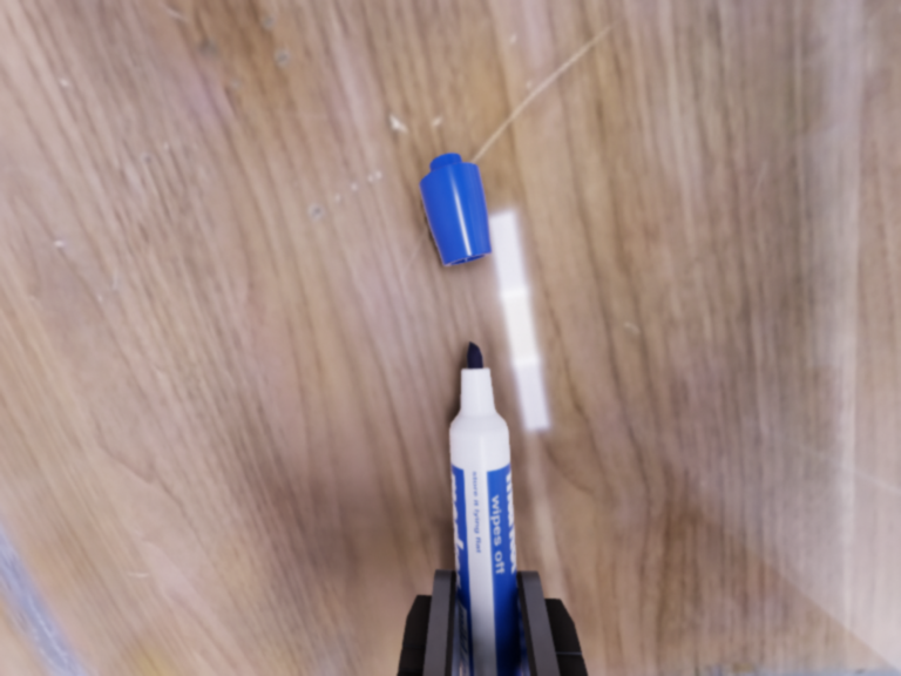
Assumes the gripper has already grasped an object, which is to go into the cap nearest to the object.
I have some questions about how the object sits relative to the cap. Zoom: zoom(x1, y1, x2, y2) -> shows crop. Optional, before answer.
zoom(330, 200, 590, 460)
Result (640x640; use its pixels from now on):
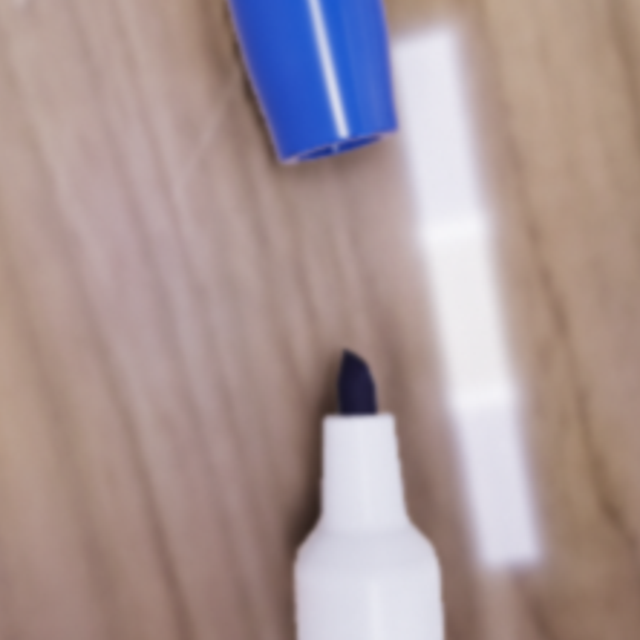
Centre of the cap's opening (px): (339, 148)
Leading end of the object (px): (350, 347)
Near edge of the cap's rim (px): (339, 143)
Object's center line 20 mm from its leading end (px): (358, 504)
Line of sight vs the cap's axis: 84.7 degrees
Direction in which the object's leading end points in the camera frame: [-0.05, -1.00, 0.05]
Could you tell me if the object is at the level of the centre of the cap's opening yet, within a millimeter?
No
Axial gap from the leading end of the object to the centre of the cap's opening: 24.6 mm
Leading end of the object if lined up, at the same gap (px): (382, 338)
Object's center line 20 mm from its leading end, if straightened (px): (384, 490)
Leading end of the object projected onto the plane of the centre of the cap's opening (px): (304, 156)
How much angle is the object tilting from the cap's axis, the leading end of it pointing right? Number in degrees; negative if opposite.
10.1
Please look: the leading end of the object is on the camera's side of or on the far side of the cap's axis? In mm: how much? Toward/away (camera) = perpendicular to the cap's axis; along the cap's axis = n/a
Hard to tell from this view: somewhere between 11.0 mm to the camera's side and 4.0 mm to the far side. I'd look again from closer, or from another side.
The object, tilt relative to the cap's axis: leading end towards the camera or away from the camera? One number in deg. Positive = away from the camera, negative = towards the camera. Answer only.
13.2
